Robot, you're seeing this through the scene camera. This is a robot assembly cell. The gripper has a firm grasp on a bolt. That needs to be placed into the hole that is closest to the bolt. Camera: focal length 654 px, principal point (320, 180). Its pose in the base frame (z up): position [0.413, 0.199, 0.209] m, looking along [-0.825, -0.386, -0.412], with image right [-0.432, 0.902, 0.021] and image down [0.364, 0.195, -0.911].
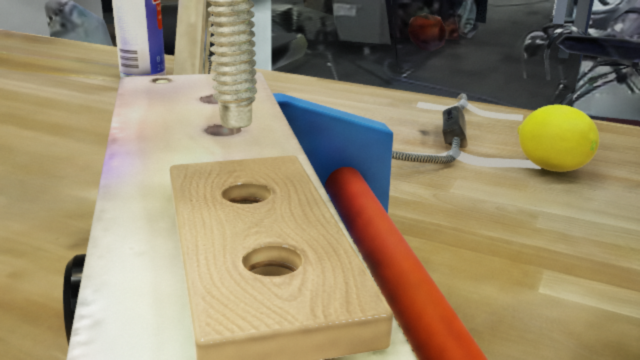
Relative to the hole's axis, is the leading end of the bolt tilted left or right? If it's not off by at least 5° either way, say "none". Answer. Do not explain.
none

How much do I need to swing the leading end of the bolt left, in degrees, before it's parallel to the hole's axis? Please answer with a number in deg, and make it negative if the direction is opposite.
1

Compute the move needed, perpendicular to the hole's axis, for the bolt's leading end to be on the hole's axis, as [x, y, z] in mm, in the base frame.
[-1.6, 1.6, 0.0]

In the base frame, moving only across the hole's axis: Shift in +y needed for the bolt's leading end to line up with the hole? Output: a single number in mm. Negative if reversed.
1.6

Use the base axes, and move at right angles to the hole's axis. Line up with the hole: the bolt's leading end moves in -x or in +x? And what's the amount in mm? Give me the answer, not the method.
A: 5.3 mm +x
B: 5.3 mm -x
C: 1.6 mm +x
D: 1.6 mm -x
D

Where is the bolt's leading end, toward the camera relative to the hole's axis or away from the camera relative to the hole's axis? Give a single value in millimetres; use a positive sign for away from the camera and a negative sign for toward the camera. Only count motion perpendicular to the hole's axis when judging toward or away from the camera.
-0.5

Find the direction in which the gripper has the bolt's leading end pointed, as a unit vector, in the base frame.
[-0.02, 0.00, -1.00]
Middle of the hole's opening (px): (246, 192)
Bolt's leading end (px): (236, 124)
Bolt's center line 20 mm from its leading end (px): (232, 49)
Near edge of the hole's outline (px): (247, 203)
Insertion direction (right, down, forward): [-0.02, 0.91, 0.41]
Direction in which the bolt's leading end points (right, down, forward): [-0.01, 0.90, 0.43]
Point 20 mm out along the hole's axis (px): (244, 124)
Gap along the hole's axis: 20.5 mm
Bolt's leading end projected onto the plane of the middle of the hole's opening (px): (238, 193)
